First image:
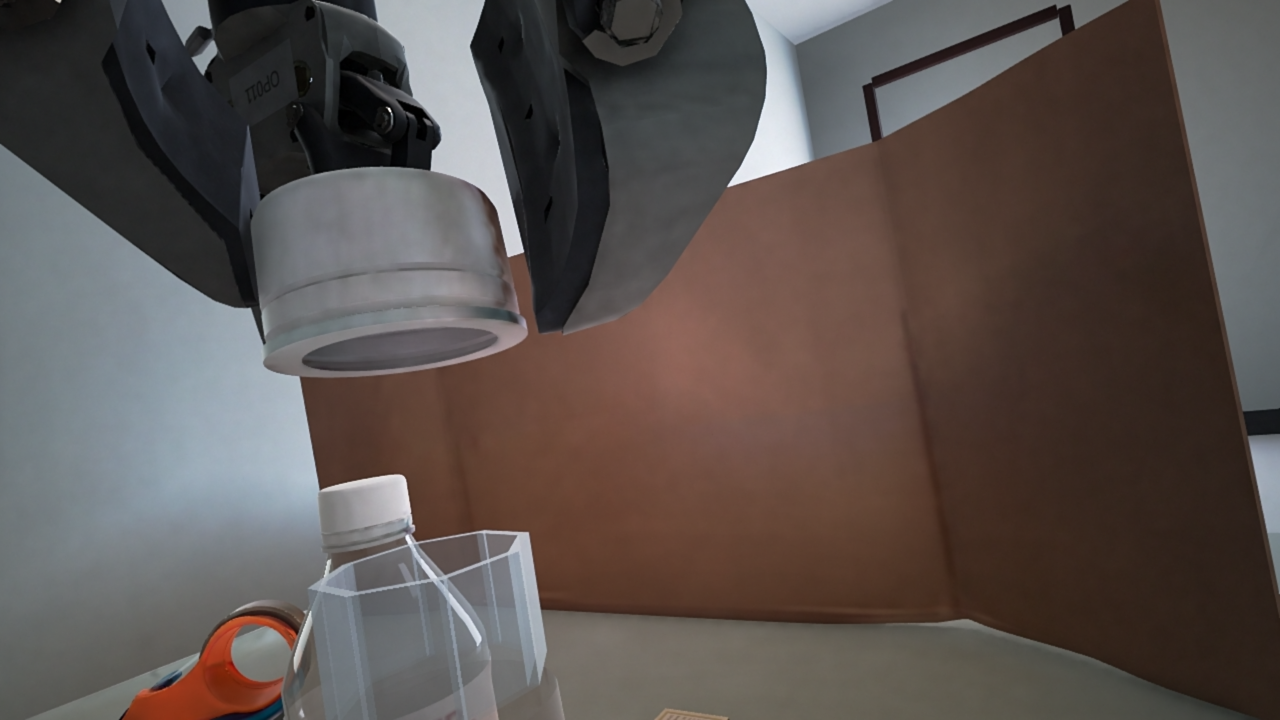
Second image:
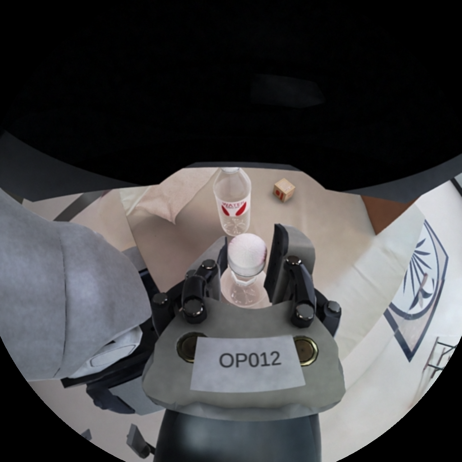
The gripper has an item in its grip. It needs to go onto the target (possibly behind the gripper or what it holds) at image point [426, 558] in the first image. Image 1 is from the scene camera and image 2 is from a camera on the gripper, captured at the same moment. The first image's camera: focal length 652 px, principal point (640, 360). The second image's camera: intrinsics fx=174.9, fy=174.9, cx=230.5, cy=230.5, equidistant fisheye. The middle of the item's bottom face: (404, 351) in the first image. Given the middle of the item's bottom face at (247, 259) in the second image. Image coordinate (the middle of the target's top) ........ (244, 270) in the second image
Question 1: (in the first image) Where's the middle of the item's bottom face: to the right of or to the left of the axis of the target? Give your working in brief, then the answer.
Bottom at (404, 351), target at (426, 558)
Gap along the axis ≈ 27.3 mm
Pushed straight on, it lands at (434, 551)
Its miss has a component of 8.8 px to the right
Scale that way ≈ 8.09 px/mm
Offset = 8.8 / 8.09 = 1.1 mm
So: Right

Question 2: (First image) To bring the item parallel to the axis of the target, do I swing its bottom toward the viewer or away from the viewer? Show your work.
Bottom at (404, 351)
10 mm back along its center line: (394, 280)
If it were straight, that would be at (393, 278)
The difference has a component of 1.5 px away from the viewer
At about 1.5 px/mm, that's 1.5 / 1.5 = 1.0 mm
Its back end leans asin(1.0 / 10) = 6° that way, so its bottom points toward the viewer
So: Away

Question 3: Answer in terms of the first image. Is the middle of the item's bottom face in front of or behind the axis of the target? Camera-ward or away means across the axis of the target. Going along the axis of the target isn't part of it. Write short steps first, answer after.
The first image: bottom at (404, 351), target at (426, 558)
The second image: bottom at (247, 259), target at (244, 270)
Let g be the gap along the axis, d the offset away from the first image's camera, and s the offset to the right in the first image
s ≈ 1.1 mm
In the first image it looks 27.4 mm out along the axis: 0.98 g + 0.19 d = 27.4
In the second image it looks 9.6 mm out along the axis: 0.25 g + 0.96 d + 0.11 s = 9.6
Solving: g = 27.4 mm, d = 2.7 mm
So: Behind

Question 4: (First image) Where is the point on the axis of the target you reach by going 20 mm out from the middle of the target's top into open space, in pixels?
(403, 405)

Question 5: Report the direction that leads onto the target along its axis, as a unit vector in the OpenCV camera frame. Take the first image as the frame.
[0.16, 0.99, -0.04]

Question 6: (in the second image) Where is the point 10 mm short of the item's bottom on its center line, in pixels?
(247, 254)

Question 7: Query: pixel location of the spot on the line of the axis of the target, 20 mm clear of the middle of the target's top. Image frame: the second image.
(245, 264)

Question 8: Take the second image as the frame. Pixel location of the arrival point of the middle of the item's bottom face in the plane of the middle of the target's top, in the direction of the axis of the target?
(246, 267)

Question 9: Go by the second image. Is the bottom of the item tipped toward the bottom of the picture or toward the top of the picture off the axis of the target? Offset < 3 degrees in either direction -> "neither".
Down

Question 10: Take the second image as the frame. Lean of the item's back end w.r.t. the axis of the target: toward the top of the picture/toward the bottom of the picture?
Up
